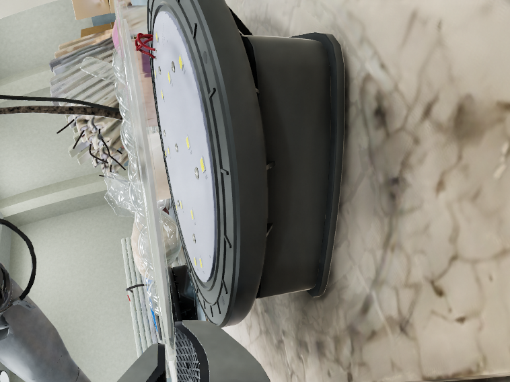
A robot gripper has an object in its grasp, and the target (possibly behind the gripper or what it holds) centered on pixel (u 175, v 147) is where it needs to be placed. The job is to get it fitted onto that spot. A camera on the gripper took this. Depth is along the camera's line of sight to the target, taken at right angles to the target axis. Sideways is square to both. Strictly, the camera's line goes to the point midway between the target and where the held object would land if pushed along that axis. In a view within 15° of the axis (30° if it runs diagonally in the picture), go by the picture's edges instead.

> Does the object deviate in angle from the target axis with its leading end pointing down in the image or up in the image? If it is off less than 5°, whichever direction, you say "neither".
neither

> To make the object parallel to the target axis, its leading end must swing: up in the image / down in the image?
up

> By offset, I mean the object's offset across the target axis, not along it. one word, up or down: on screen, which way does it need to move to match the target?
up

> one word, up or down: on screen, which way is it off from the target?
down
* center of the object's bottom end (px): (145, 178)
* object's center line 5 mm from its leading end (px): (136, 180)
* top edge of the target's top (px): (152, 24)
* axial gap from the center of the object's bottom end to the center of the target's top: 19.5 mm
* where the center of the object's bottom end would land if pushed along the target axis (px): (180, 172)
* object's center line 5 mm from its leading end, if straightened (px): (136, 180)
